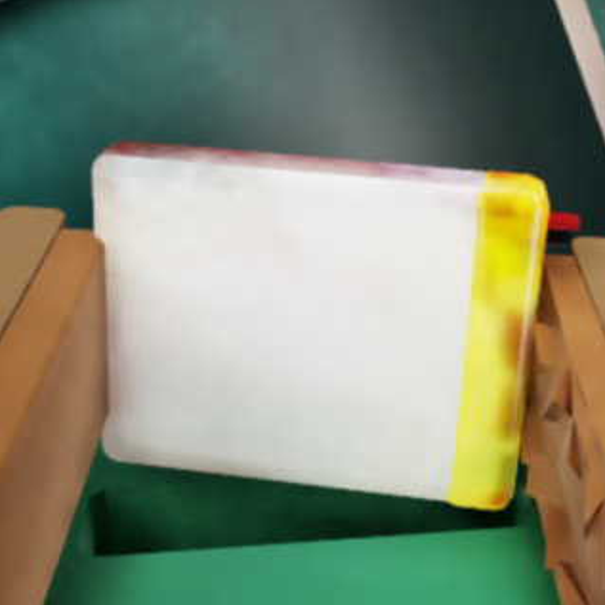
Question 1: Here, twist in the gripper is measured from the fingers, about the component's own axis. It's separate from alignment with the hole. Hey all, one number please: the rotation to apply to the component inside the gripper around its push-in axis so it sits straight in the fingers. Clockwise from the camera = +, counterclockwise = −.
-7°
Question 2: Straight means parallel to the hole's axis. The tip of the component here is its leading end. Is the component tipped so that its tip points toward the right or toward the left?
Its tip points toward the left.
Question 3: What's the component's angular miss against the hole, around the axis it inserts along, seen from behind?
14 degrees clockwise
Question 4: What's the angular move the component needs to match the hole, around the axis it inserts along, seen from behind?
14 degrees counterclockwise
